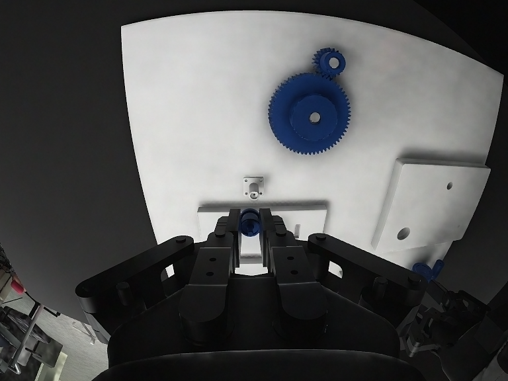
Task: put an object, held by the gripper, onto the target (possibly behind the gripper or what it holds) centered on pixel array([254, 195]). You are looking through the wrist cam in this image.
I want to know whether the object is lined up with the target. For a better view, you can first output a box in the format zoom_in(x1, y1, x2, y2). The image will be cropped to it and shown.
zoom_in(190, 160, 290, 260)
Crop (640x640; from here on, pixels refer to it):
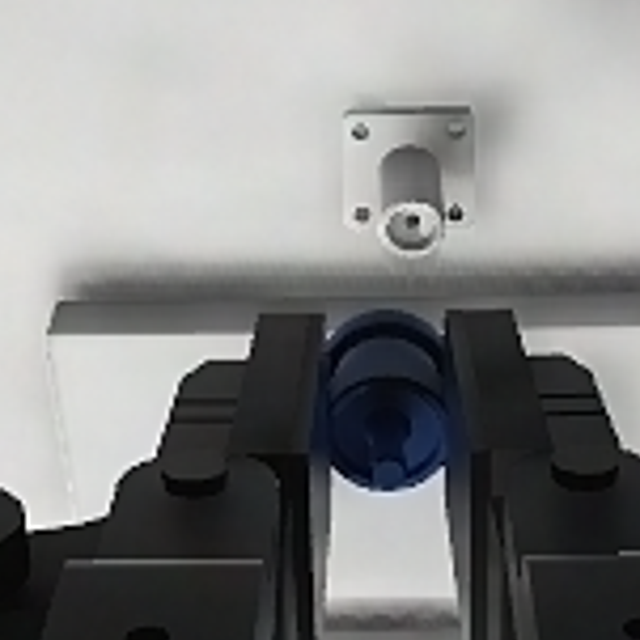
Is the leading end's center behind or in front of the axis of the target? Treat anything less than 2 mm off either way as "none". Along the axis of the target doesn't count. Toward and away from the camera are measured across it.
none
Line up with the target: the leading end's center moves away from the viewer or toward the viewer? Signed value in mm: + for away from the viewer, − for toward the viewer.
-0.7
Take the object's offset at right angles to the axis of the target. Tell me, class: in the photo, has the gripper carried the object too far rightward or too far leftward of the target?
It has carried it too far leftward.
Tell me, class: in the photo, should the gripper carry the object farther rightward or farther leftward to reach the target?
It should carry it farther rightward.
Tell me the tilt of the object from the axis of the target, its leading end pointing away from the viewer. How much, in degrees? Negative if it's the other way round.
9
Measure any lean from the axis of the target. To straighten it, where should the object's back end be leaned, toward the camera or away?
It should be leaned away from the camera.
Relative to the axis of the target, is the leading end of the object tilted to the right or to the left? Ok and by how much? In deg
0°
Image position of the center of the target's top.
x=412, y=229
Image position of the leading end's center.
x=385, y=367
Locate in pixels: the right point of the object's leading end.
x=452, y=364
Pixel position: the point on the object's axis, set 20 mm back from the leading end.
x=387, y=460
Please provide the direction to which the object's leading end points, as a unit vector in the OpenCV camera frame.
[-0.02, -0.35, 0.94]
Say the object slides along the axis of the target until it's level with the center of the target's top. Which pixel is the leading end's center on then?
x=382, y=236
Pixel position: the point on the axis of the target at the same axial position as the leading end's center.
x=420, y=360
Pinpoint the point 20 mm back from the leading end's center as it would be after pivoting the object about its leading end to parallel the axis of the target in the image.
x=389, y=486
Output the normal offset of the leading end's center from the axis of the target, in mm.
3.9 mm
